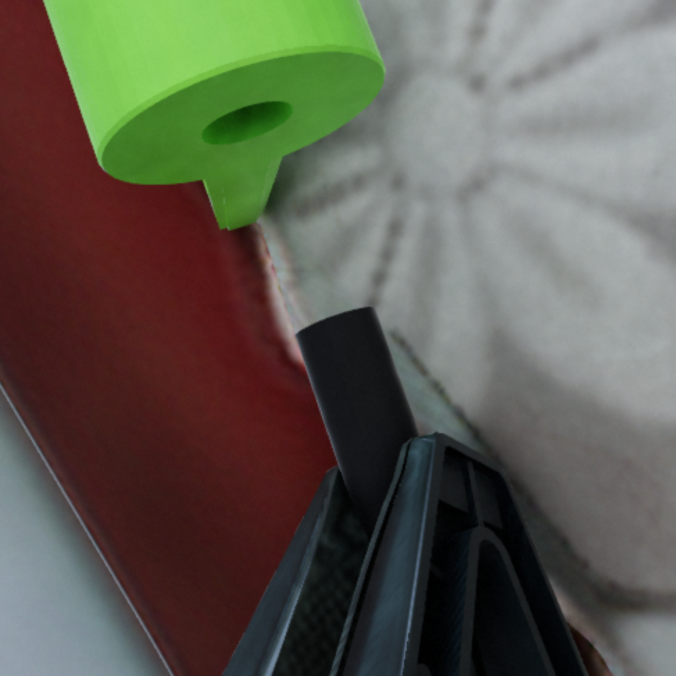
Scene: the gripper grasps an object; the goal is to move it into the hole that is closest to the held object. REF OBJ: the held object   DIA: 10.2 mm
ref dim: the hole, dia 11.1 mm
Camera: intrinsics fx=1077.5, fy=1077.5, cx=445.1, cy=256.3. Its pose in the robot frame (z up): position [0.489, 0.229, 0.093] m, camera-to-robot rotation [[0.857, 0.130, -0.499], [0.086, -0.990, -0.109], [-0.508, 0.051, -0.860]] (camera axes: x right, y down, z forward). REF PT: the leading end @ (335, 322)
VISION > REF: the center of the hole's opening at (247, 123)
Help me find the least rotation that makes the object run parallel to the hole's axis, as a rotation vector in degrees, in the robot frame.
[1, 1, 0]
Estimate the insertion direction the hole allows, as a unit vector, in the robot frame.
[-0.50, 0.86, 0.00]
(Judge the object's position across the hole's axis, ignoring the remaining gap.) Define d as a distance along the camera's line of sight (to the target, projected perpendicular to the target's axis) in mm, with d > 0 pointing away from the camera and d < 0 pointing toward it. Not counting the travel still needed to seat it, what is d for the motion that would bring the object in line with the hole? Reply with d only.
-9
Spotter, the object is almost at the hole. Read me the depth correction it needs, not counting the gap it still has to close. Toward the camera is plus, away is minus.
+9 mm
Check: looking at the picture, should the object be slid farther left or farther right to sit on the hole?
Farther left
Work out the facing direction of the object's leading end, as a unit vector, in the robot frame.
[-0.50, 0.86, -0.03]
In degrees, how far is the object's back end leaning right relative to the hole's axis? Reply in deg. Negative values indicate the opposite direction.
-1
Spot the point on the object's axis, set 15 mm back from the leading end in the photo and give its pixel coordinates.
(376, 440)
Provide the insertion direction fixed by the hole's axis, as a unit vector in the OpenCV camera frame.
[-0.36, -0.92, 0.16]
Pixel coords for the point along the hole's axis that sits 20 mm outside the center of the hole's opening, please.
(305, 282)
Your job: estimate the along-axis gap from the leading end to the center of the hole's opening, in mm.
24 mm
